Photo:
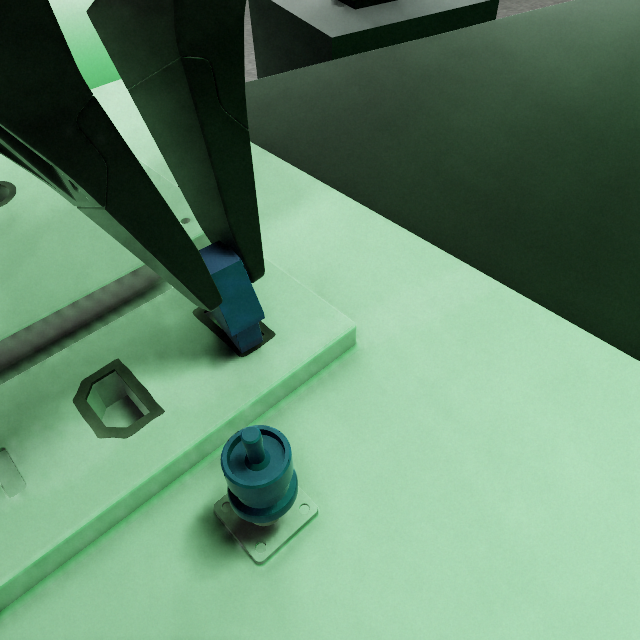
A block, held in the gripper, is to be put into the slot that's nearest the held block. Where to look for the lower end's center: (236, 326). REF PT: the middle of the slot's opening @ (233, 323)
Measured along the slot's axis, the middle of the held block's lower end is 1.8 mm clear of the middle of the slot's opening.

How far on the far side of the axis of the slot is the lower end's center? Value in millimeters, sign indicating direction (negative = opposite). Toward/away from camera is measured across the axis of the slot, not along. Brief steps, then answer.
Lower end at (236, 326), slot at (233, 323)
Gap along the axis ≈ 1.8 mm
Pushed straight in, it lands at (237, 331)
Its miss has a component of 9.0 px towards the camera
Scale that way ≈ 2.6 px/mm
Offset = 9.0 / 2.6 = 3.5 mm
So: -3.5

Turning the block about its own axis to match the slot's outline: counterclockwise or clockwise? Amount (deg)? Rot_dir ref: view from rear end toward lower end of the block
Counterclockwise, 8°

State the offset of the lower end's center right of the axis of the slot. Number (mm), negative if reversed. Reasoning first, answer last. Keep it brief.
Lower end at (236, 326), slot at (233, 323)
Gap along the axis ≈ 1.8 mm
Pushed straight in, it lands at (237, 331)
Its miss has a component of 2.1 px right
Scale that way ≈ 3.64 px/mm
Offset = 2.1 / 3.64 = 0.6 mm
So: 0.6

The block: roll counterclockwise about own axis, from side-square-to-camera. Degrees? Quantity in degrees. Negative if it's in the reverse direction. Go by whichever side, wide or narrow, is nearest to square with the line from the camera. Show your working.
Across its lower end, its midline runs from (225, 332) to (246, 321)
Square to the camera, that would run from (224, 330) to (248, 323)
So it's rolled about 16° counterclockwise
So: 16

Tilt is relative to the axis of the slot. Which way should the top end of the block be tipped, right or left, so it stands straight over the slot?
It should be tipped right.

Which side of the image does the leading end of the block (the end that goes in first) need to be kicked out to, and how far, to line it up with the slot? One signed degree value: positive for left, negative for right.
3°
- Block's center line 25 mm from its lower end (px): (215, 259)
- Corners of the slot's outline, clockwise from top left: (202, 312), (223, 299), (265, 334), (243, 349)
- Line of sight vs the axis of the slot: 44°
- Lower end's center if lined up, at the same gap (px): (232, 318)
